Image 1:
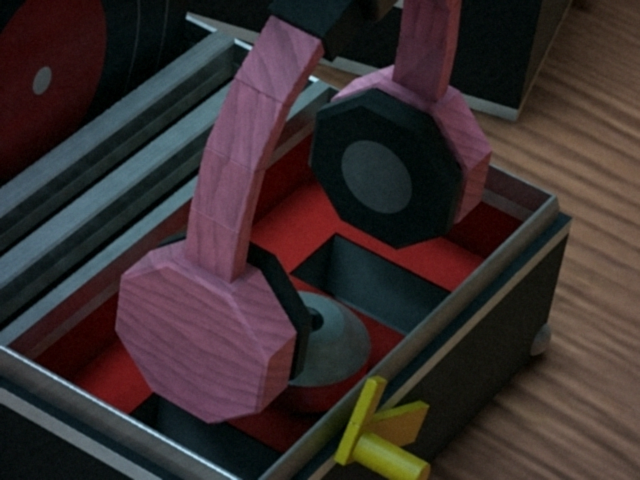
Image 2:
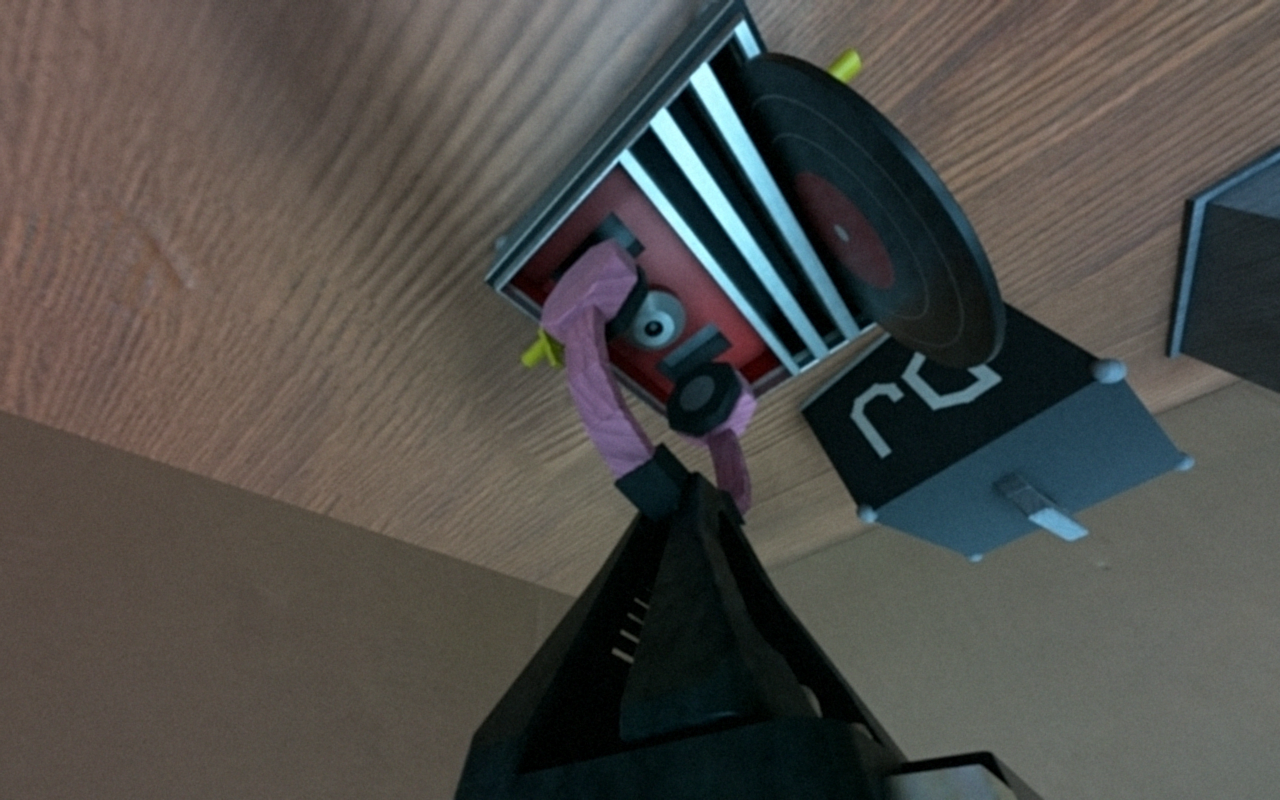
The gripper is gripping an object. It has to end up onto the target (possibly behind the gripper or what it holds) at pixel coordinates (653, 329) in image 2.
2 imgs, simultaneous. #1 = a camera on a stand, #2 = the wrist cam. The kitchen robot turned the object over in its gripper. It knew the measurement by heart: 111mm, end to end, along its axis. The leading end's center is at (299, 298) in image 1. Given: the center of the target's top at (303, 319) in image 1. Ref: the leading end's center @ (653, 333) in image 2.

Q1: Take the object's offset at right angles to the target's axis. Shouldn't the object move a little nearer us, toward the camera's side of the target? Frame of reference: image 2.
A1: No
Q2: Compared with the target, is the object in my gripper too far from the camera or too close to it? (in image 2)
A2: It's too close to the camera.
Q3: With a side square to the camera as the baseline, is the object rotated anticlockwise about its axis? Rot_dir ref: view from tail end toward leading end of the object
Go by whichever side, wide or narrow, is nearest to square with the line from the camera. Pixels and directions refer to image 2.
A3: yes
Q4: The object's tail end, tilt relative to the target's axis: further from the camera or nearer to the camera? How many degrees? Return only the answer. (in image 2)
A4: 1 degree nearer
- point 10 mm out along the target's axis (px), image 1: (308, 290)
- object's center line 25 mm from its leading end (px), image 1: (311, 227)
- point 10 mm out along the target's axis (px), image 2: (656, 339)
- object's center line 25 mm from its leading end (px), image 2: (659, 361)
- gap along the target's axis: 8.5 mm
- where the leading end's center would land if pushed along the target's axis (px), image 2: (651, 325)
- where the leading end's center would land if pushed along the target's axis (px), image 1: (295, 323)
